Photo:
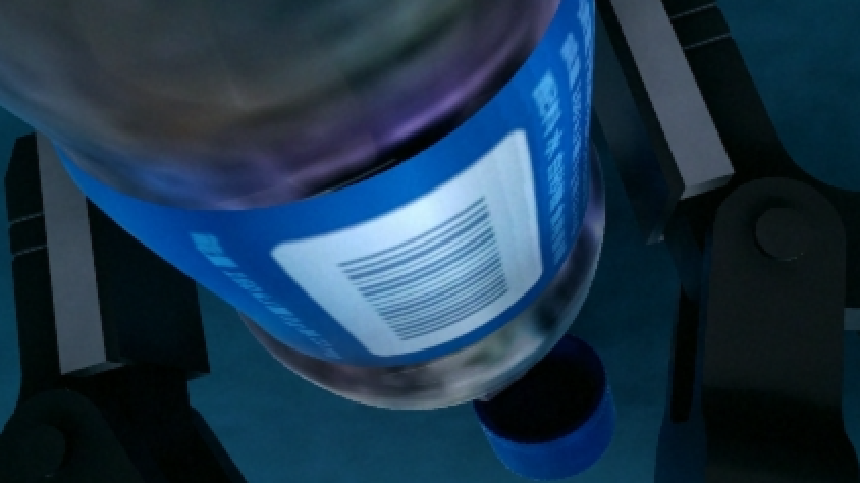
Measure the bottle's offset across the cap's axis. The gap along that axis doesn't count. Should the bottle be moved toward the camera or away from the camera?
toward the camera
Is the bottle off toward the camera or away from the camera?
away from the camera
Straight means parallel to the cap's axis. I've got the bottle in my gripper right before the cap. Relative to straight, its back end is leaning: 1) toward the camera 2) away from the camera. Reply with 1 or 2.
1
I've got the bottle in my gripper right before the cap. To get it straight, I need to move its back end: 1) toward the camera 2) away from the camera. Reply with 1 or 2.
2
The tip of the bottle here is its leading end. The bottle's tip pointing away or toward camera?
away
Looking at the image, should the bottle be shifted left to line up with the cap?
No
